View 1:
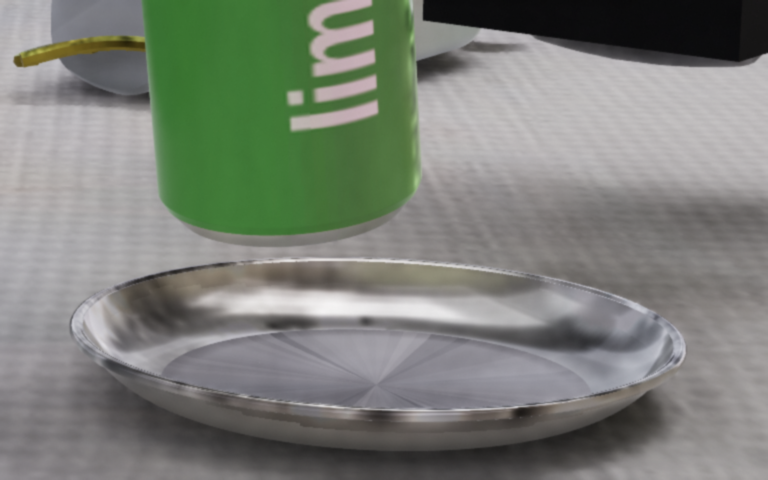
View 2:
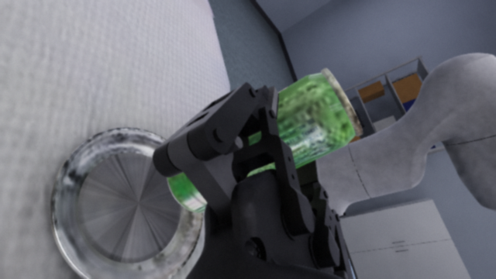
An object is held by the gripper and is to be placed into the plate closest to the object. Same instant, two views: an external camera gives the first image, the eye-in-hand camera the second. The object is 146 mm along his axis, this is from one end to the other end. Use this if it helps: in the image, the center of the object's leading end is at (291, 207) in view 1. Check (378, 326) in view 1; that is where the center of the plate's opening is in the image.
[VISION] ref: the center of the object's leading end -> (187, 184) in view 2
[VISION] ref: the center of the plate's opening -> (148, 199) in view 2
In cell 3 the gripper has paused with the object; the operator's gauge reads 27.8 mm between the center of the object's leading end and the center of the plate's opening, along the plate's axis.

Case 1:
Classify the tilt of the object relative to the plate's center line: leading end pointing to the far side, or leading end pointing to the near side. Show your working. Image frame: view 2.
Leading end at (187, 184)
50 mm back along its center line: (232, 159)
If it were straight, that would be at (231, 166)
The difference has a component of 4.9 px to the far side
At about 0.67 px/mm, that's 4.9 / 0.67 = 7.3 mm
Its tail end leans asin(7.3 / 50) = 8° that way, so its leading end points to the near side
So: near side

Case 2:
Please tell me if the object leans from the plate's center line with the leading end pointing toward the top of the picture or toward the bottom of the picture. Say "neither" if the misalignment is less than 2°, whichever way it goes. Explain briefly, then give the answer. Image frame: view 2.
Leading end at (187, 184)
50 mm back along its center line: (232, 159)
If it were straight, that would be at (231, 166)
The difference has a component of 5.8 px toward the top of the picture
At about 1.23 px/mm, that's 5.8 / 1.23 = 4.7 mm
Its tail end leans asin(4.7 / 50) = 5° that way, so its leading end points toward the bottom of the picture
So: down

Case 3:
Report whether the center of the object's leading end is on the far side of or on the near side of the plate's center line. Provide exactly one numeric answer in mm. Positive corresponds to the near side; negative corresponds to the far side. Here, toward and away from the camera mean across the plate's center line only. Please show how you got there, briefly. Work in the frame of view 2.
View 2: leading end at (187, 184), plate at (148, 199)
View 1: leading end at (291, 207), plate at (378, 326)
Let g be the gap along the axis, d the offset away from view 2's camera, and s the offset downward in view 2
s ≈ 0.2 mm
In view 2 it looks 33.9 mm out along the axis: 0.6 g + 0.8 d = 33.9
In view 1 it looks 24.8 mm out along the axis: 0.97 g - 0.1 d + 0.22 s = 24.8
Solving: g = 27.7 mm, d = 21.6 mm
So: -21.6
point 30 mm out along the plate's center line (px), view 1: (384, 193)
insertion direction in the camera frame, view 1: [-0.04, 0.98, 0.22]
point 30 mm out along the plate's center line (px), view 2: (171, 190)
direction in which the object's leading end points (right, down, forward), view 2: [-0.83, 0.46, 0.31]
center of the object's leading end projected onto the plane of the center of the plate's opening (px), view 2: (166, 192)
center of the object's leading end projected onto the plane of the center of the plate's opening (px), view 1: (287, 332)

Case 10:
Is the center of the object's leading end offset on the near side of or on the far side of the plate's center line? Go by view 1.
near side

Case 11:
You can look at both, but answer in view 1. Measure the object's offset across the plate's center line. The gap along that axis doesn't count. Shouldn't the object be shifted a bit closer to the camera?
No

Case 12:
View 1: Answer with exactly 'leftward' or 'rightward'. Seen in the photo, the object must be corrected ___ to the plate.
rightward

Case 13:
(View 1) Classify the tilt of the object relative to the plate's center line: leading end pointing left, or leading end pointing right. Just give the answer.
right

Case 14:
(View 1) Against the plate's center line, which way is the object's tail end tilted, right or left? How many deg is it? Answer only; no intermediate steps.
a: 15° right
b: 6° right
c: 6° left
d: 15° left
c
